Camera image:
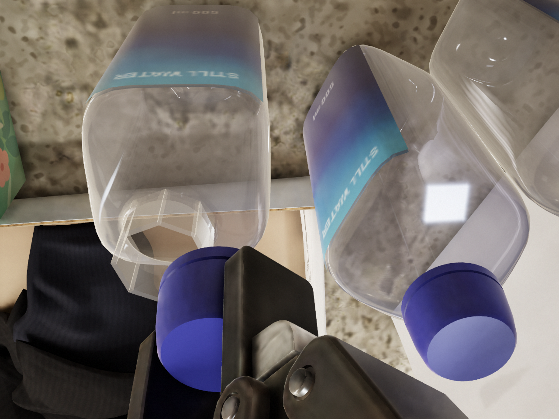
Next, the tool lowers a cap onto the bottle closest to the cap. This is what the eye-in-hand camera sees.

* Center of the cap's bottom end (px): (222, 291)
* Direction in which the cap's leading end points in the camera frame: [0.00, -0.59, 0.81]
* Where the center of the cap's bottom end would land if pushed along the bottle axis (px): (223, 272)
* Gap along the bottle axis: 8 mm
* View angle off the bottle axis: 35°
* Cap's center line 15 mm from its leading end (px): (217, 335)
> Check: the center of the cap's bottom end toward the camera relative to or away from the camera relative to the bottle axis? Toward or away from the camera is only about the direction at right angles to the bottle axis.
Away
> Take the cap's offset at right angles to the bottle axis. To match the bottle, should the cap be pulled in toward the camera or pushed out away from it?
Pulled in
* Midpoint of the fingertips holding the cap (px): (223, 312)
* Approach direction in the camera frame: [-0.04, -0.49, 0.87]
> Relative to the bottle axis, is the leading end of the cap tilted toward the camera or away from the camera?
Toward
